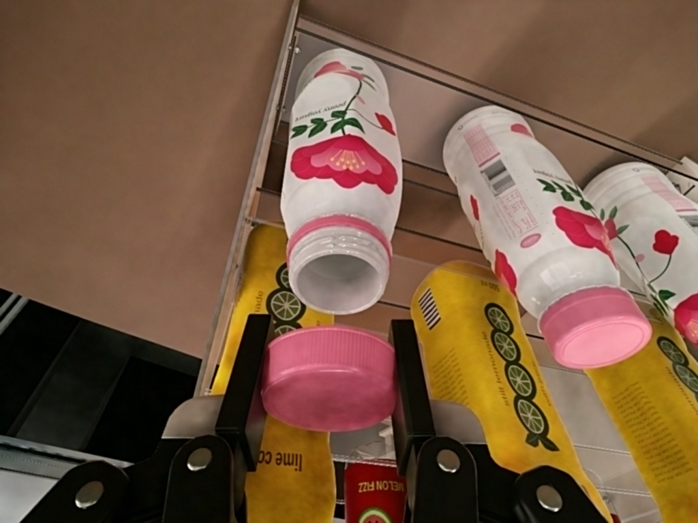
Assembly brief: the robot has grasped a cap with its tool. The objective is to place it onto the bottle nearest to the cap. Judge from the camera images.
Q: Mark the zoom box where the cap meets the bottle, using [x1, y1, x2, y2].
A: [240, 170, 510, 440]
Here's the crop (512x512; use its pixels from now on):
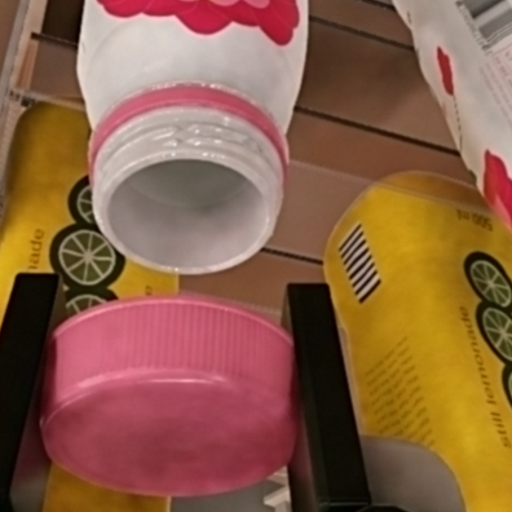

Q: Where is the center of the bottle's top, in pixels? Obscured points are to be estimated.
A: [187, 218]

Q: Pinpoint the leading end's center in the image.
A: [173, 372]

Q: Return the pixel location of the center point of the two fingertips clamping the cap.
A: [176, 309]

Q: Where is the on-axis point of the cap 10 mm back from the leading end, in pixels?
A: [170, 433]

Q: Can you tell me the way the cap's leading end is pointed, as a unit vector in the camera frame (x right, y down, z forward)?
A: [0.00, -0.70, 0.72]

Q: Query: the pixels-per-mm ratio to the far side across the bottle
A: 3.6

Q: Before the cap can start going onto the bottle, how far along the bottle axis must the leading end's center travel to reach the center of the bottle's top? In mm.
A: 34 mm

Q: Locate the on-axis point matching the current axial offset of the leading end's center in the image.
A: [184, 374]

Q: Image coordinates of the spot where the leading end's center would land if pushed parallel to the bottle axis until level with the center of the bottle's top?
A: [178, 216]

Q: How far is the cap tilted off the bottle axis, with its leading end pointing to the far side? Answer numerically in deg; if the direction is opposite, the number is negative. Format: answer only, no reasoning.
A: -1
